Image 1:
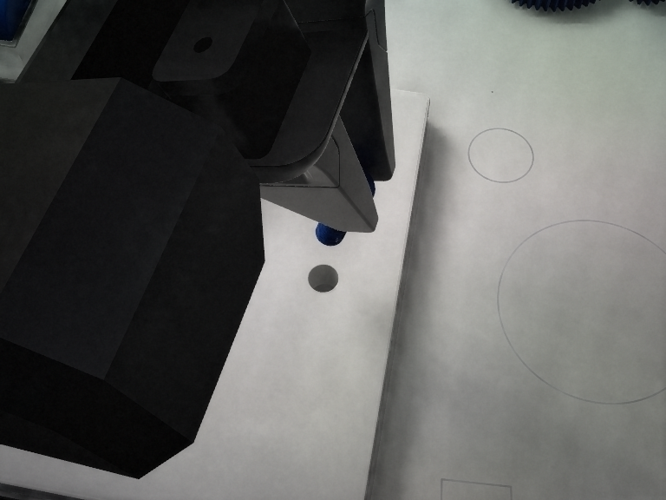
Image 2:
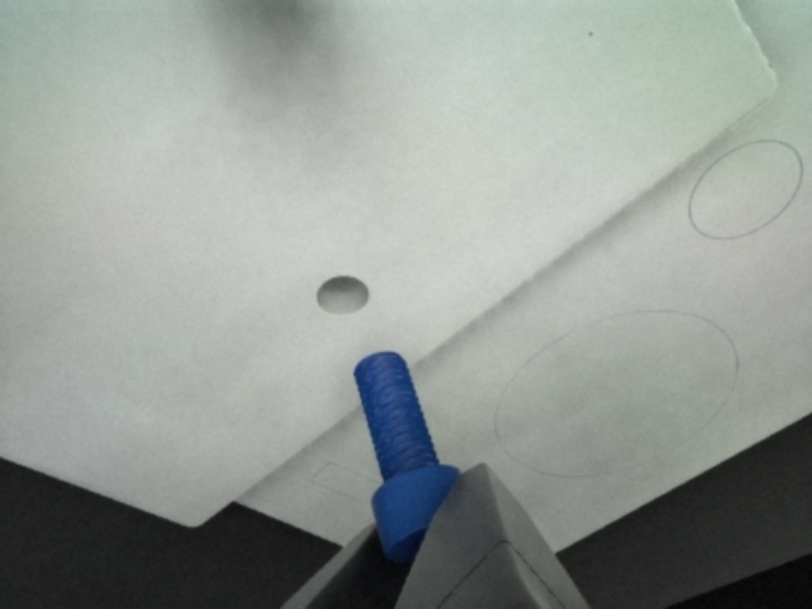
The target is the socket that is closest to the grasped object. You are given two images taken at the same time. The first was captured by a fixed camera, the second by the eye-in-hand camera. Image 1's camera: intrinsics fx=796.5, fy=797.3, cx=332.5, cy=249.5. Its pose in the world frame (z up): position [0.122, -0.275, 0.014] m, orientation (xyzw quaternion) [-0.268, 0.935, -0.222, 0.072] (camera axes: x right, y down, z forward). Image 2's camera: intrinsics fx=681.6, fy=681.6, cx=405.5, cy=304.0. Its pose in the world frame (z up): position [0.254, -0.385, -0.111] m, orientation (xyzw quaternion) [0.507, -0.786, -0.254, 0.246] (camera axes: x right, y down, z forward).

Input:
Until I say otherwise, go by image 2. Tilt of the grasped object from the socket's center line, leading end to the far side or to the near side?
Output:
near side
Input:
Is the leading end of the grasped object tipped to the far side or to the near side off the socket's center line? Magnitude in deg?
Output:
near side, 9.9°
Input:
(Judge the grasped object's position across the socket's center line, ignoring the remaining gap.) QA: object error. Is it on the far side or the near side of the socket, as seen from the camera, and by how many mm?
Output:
Near side, 2.2 mm
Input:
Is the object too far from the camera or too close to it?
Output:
Too close to the camera, by 2.2 mm.
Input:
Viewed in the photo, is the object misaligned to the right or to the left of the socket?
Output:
Right
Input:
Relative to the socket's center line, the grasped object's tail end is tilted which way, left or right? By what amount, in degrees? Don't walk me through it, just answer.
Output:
right, 8.3°
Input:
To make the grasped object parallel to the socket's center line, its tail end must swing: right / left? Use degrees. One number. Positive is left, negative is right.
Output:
8.3
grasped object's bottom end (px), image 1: (329, 233)
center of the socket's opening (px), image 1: (323, 278)
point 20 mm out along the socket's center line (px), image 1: (321, 248)
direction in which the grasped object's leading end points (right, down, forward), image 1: [-0.20, 0.41, 0.89]
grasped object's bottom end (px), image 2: (379, 367)
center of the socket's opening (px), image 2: (342, 297)
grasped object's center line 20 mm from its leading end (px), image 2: (417, 485)
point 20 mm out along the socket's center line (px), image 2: (350, 379)
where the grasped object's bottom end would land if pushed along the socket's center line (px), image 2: (368, 284)
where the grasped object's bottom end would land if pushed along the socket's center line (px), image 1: (330, 264)
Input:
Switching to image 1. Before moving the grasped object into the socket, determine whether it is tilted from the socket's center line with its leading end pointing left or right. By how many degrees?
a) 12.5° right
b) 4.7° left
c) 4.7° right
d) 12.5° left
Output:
d
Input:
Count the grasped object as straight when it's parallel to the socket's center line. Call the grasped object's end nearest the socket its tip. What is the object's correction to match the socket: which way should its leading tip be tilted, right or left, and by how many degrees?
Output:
Right, 12.5 degrees
